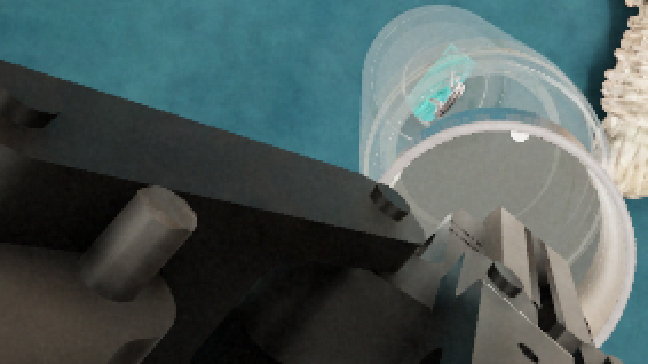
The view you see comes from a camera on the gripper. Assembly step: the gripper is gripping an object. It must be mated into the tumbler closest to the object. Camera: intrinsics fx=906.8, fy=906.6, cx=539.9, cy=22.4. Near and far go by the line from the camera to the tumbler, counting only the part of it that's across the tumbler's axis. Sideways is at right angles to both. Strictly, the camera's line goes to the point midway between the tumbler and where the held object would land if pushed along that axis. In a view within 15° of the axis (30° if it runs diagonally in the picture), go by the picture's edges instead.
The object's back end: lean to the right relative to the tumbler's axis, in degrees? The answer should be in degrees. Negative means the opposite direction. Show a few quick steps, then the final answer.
Leading end at (494, 222)
10 mm back along its center line: (495, 238)
If it were straight, that would be at (502, 237)
The difference has a component of 6.4 px to the left
At about 5.28 px/mm, that's 6.4 / 5.28 = 1.2 mm
Its back end leans asin(1.2 / 10) = 7° that way, so its leading end points to the right
Answer: -7
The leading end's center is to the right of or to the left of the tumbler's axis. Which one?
Left
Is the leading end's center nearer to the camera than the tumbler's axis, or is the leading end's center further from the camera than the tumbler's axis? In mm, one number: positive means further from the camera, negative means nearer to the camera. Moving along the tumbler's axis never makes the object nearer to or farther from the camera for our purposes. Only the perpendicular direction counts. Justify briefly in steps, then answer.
Leading end at (494, 222), tumbler at (494, 181)
Gap along the axis ≈ 42.2 mm
Pushed straight in, it lands at (471, 171)
Its miss has a component of 19.5 px nearer to the camera
Scale that way ≈ 3.9 px/mm
Offset = 19.5 / 3.9 = 5.0 mm
Answer: -5.0
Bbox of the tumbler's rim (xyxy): [383, 73, 599, 287]
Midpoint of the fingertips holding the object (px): (492, 290)
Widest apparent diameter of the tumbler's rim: 220 px
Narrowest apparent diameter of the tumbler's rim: 209 px
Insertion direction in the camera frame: [-0.19, -0.08, 0.98]
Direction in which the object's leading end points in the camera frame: [-0.06, -0.09, 0.99]
